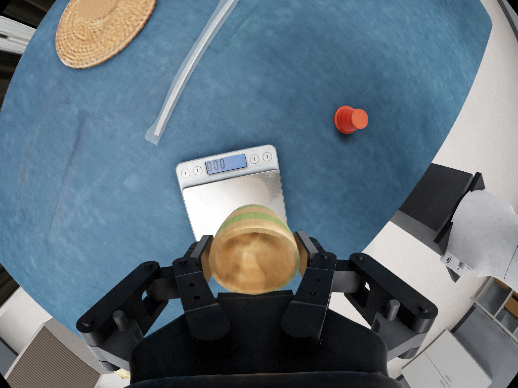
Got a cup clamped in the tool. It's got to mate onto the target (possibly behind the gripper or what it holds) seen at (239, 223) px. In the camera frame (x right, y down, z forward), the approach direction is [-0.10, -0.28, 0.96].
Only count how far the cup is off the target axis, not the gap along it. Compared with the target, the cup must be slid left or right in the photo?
Left

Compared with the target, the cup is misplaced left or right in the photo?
Right

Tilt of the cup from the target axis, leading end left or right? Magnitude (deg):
Right, 4 degrees

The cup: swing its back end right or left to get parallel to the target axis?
Right

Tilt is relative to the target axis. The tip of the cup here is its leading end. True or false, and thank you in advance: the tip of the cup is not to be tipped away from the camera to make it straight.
False

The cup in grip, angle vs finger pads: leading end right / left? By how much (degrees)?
0 degrees

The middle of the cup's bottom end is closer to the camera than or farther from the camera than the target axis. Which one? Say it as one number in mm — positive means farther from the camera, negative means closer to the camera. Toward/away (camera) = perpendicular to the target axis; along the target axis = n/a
-13.5

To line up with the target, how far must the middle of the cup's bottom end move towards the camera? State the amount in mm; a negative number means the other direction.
-13.5
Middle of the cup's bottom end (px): (253,230)
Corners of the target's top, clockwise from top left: (180,188), (279,168), (291,252), (205,269)
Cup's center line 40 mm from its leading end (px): (254,261)
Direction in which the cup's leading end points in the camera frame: [-0.04, -0.37, 0.93]
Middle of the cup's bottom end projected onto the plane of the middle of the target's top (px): (250,210)
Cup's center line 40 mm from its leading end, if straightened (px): (258,256)
